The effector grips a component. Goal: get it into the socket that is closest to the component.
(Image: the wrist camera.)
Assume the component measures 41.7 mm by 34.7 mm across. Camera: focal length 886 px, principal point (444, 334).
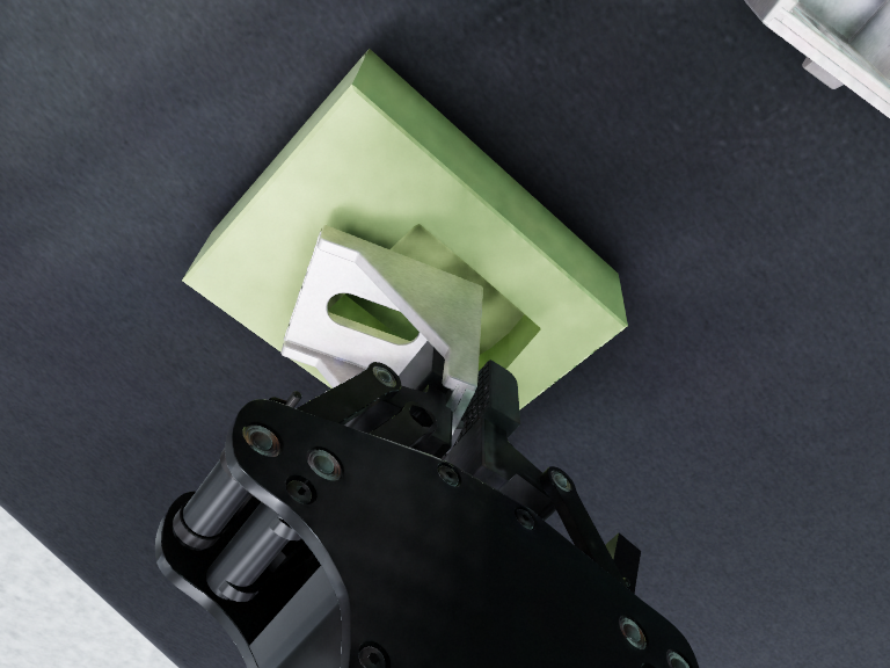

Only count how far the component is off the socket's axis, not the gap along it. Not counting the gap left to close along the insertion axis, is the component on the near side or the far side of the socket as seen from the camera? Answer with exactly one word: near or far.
near
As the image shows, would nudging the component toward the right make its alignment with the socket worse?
No
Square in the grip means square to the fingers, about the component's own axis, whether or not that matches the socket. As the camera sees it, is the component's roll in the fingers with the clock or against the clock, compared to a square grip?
against the clock
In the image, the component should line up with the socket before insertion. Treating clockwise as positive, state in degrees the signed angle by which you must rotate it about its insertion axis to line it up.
+21.3°
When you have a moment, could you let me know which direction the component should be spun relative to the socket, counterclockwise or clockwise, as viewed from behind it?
Clockwise
